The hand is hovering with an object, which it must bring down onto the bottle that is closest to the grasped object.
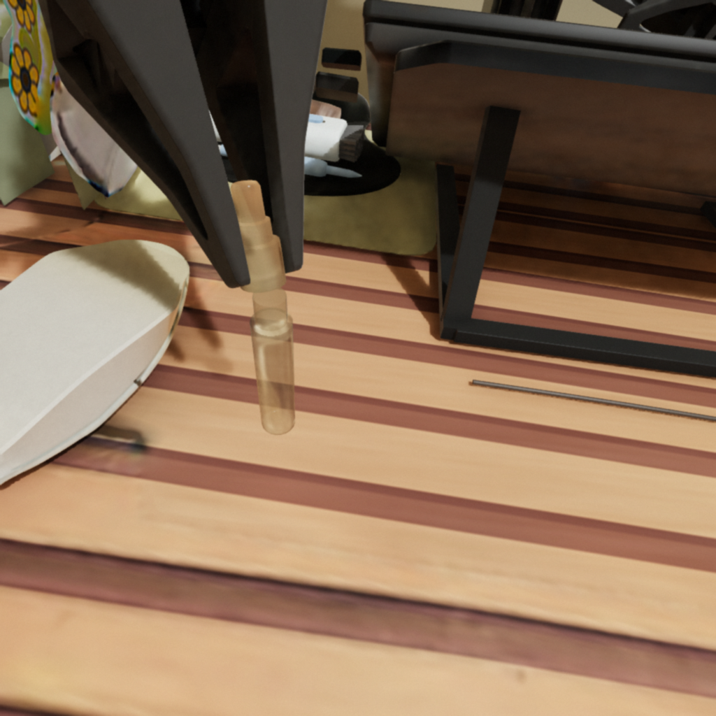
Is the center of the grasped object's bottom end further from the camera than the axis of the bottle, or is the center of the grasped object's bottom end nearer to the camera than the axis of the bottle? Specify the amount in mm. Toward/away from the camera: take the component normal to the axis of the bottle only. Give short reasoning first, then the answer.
Lower end at (263, 283), bottle at (269, 295)
Gap along the axis ≈ 4.5 mm
Pushed straight on, it lands at (264, 294)
Its miss has a component of 1.3 px further from the camera
Scale that way ≈ 2.05 px/mm
Offset = 1.3 / 2.05 = 0.6 mm
Answer: 0.6 mm further
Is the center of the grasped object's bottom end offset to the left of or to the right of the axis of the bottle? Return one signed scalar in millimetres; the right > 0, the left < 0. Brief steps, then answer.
Lower end at (263, 283), bottle at (269, 295)
Gap along the axis ≈ 4.5 mm
Pushed straight on, it lands at (264, 294)
Its miss has a component of 5.3 px to the left
Scale that way ≈ 3.28 px/mm
Offset = 5.3 / 3.28 = 1.6 mm
Answer: -1.6
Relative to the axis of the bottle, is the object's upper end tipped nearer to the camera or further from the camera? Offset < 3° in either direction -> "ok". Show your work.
If it were straight, the object would be seen about 52° from end-on
It's seen about 67° from end-on
Its upper end leans 67 - 52 = 15° further from the camera, so its lower end points nearer to the camera
Answer: further
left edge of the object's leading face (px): (239, 286)
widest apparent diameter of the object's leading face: 46 px
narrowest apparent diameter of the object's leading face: 18 px
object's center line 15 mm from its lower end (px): (254, 234)
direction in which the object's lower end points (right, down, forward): [0.05, 0.83, 0.55]
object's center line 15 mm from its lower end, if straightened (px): (260, 240)
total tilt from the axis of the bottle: 16°
